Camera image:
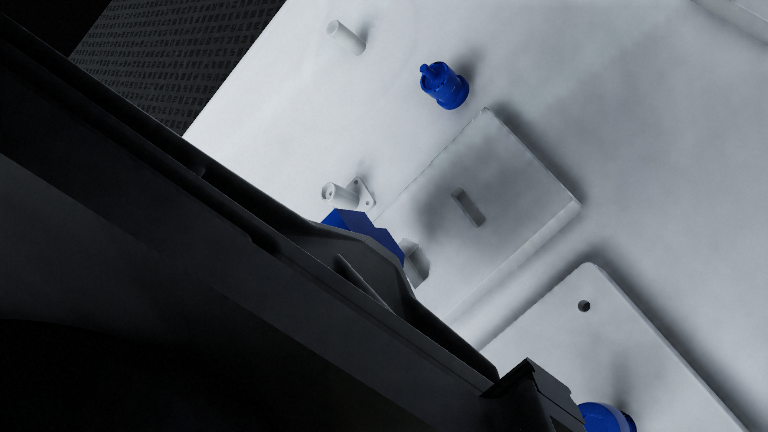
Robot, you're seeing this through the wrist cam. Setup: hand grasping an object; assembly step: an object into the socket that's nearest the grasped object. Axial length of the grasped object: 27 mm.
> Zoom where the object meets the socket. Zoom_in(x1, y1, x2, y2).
zoom_in(330, 210, 450, 330)
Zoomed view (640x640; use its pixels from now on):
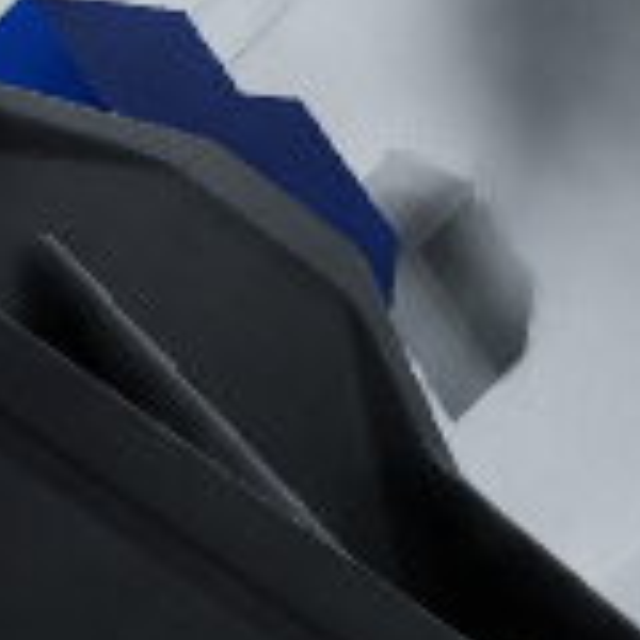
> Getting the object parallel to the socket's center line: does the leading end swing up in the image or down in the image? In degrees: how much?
down, 9°
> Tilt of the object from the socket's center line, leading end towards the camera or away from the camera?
away
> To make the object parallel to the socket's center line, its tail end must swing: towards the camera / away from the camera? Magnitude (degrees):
away, 12°
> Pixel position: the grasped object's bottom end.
[303, 211]
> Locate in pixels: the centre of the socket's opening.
[439, 265]
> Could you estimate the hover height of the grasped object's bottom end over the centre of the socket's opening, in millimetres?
15 mm
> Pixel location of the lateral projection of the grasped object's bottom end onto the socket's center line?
[303, 214]
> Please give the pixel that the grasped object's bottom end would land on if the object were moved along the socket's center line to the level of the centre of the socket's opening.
[439, 261]
